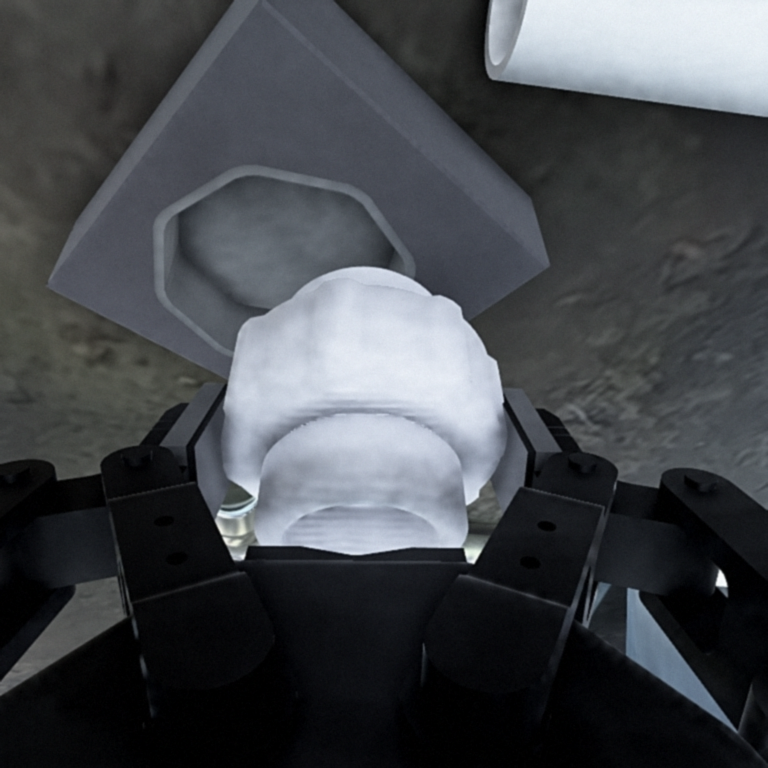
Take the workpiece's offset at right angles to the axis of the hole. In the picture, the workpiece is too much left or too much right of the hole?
Too much right
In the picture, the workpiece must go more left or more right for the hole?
More left
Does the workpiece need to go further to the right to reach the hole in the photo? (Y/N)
N
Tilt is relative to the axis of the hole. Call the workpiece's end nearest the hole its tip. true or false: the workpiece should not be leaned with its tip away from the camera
true
